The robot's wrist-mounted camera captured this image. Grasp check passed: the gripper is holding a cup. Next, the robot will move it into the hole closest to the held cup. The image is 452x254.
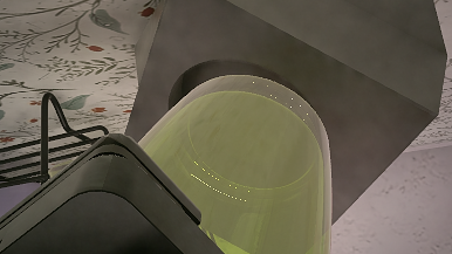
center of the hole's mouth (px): [242, 129]
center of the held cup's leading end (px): [251, 139]
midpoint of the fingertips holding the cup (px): [209, 248]
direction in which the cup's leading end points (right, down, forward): [0.31, -0.64, 0.70]
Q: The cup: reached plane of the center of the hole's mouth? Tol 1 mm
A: no
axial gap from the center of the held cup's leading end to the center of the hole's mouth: 0.0125 m
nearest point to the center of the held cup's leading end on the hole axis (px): [232, 148]
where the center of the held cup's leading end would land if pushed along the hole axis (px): [260, 120]
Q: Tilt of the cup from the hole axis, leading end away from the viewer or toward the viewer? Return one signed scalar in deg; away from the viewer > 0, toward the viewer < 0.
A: 3
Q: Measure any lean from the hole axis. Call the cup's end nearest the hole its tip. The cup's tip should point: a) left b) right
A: b
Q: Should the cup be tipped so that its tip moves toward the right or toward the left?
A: Its tip should move toward the right.
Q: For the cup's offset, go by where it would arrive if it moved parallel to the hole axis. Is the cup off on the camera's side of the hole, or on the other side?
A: the camera's side
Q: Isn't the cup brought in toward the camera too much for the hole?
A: Yes
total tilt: 5°
